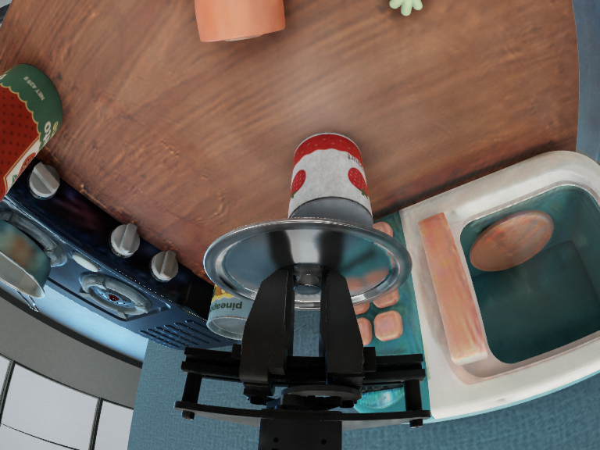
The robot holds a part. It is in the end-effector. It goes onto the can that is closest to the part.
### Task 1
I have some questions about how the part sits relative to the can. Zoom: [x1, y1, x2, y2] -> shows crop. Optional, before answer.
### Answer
[190, 140, 460, 410]
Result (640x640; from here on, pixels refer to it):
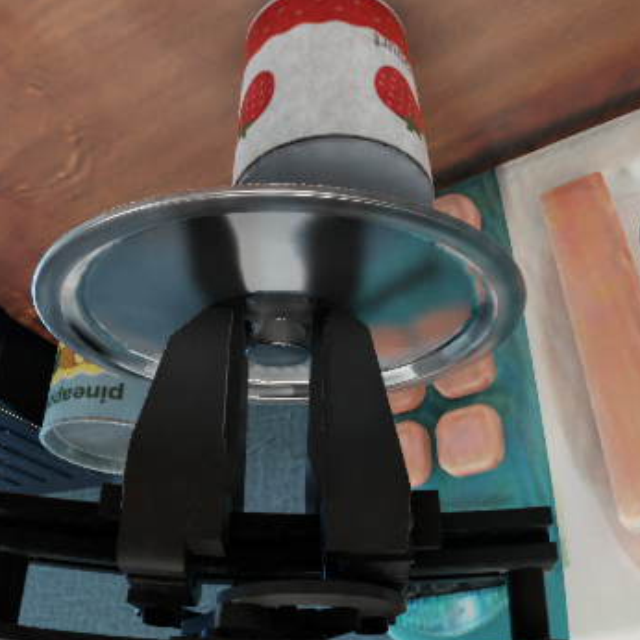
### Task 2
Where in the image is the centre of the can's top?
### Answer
(333, 215)
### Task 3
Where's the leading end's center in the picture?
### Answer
(279, 313)
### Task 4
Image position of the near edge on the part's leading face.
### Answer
(269, 196)
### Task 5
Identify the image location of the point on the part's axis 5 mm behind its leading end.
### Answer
(278, 335)
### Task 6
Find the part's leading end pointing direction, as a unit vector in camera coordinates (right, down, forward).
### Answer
[0.03, -0.83, 0.56]
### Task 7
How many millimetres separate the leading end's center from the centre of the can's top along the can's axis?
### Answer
23 mm
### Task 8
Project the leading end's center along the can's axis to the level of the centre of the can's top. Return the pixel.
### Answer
(281, 226)
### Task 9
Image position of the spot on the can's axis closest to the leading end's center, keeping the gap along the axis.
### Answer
(336, 303)
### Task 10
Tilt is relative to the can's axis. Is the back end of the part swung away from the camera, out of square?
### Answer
Yes
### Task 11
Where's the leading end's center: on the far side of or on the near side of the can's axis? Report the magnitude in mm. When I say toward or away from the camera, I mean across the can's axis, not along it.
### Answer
4 mm to the far side
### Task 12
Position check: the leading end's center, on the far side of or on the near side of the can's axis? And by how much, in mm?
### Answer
4 mm to the far side
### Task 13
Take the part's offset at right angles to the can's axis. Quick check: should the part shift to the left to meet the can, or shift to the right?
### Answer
It should shift to the right.
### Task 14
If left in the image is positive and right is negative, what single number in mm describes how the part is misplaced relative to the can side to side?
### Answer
+11 mm
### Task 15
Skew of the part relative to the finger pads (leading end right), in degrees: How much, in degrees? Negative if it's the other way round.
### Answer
-1
